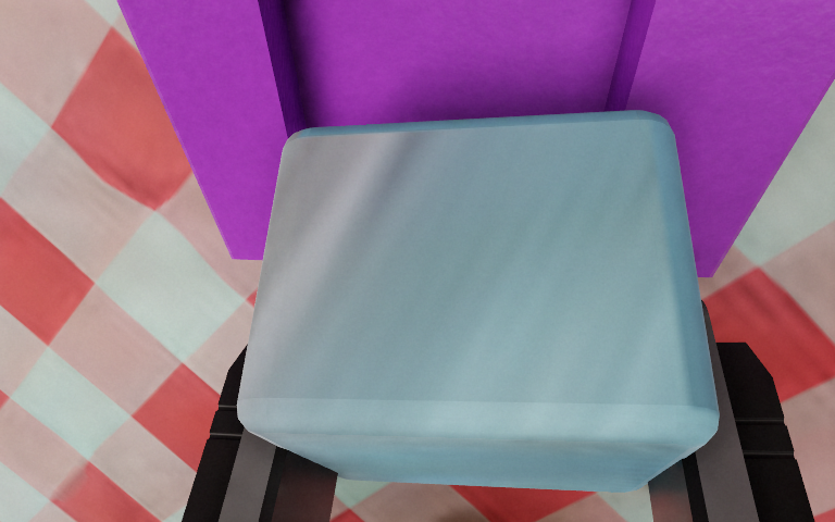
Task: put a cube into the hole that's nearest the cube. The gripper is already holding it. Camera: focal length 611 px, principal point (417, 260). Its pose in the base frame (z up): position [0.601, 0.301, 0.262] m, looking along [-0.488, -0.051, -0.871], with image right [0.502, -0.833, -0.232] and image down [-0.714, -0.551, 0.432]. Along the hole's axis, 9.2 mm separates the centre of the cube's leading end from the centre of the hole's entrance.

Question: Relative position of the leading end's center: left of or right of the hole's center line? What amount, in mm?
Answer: Right, 5.2 mm
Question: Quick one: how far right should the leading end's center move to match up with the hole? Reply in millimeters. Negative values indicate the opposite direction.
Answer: -5.2
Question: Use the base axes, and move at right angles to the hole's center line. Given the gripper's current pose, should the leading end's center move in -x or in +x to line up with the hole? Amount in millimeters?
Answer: +x, 7.5 mm
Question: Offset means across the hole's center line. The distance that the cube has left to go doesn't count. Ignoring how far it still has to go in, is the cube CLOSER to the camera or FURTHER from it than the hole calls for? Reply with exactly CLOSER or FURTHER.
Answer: FURTHER
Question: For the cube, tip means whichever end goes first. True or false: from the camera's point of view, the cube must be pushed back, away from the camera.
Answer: False
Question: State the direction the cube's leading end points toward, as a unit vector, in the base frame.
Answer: [0.46, 0.43, -0.78]
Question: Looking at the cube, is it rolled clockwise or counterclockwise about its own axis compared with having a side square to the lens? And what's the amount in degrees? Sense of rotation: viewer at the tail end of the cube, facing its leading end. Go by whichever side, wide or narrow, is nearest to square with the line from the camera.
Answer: Counterclockwise, 4°
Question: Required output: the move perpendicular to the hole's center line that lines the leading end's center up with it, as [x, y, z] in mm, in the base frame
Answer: [7.5, 9.5, 6.4]
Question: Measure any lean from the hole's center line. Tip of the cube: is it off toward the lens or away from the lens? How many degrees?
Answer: Toward the lens, 11°
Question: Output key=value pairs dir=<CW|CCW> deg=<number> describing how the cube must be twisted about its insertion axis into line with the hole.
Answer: dir=CW deg=6
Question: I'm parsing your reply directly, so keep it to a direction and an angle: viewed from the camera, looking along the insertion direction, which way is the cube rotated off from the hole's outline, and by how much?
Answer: counterclockwise 6°
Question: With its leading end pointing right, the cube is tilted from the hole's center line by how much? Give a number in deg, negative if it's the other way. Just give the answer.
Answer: 0
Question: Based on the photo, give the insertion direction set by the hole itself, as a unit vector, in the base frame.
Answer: [0.31, 0.35, -0.88]
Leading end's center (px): (477, 215)
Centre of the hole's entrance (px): (448, 117)
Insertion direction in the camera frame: [0.07, -0.80, 0.60]
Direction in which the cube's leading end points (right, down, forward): [0.05, -0.90, 0.43]
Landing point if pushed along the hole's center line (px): (478, 175)
